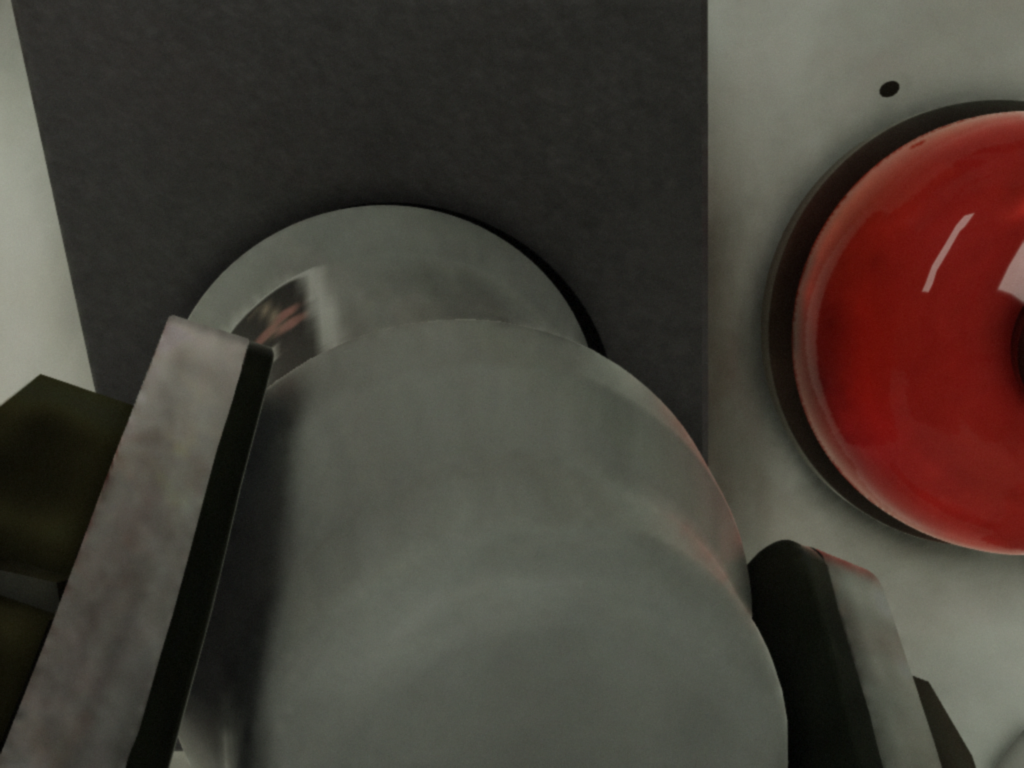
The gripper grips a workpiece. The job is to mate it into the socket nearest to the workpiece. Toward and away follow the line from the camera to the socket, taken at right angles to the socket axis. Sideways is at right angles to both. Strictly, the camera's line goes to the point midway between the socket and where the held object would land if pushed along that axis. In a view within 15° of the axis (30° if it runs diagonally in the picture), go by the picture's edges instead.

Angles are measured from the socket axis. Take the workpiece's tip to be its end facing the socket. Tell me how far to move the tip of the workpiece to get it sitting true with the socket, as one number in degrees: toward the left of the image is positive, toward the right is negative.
-12°
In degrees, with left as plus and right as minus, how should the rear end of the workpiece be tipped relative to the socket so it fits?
+12°
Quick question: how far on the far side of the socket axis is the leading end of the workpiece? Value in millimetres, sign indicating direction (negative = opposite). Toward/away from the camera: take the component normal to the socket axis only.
-1.4
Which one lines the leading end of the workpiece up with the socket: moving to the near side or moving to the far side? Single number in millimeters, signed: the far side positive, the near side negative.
1.4
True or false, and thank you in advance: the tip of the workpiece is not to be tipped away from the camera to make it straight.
True
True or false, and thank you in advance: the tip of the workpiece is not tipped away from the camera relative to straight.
False
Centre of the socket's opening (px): (403, 407)
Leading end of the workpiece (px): (384, 420)
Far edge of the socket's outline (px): (336, 570)
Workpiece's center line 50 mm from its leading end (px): (466, 632)
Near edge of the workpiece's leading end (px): (456, 216)
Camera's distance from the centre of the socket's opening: 13.4 cm
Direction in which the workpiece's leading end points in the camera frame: [-0.20, -0.24, 0.95]
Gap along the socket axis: 7.3 mm
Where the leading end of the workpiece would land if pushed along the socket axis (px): (396, 391)
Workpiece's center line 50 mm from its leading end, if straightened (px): (246, 744)
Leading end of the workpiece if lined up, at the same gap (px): (392, 436)
